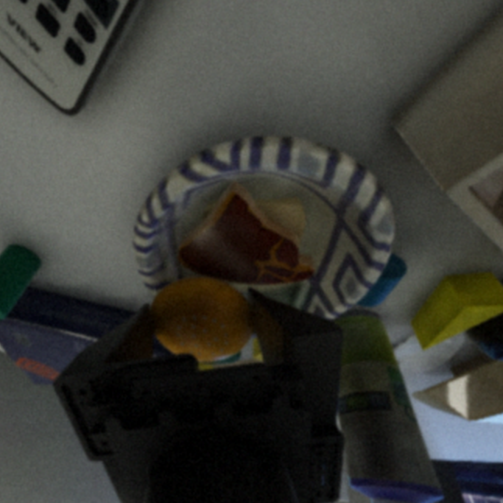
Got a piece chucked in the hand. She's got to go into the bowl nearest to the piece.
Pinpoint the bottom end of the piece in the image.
(201, 318)
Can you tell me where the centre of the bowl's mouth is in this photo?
(248, 278)
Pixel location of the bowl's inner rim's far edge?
(237, 333)
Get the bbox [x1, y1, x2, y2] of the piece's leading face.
[153, 275, 251, 351]
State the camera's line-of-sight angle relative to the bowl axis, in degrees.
46
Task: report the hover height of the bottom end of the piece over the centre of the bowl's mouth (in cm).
1.2
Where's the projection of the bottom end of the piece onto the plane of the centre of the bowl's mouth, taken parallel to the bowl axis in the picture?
(203, 305)
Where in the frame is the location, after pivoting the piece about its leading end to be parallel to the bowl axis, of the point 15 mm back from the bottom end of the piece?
(198, 335)
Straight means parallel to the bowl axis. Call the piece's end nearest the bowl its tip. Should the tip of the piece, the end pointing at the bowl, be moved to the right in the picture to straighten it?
Yes
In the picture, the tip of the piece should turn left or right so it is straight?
right
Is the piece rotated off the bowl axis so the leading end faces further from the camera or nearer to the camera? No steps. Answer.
Further
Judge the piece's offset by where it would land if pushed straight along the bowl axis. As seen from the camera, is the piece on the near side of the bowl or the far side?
far
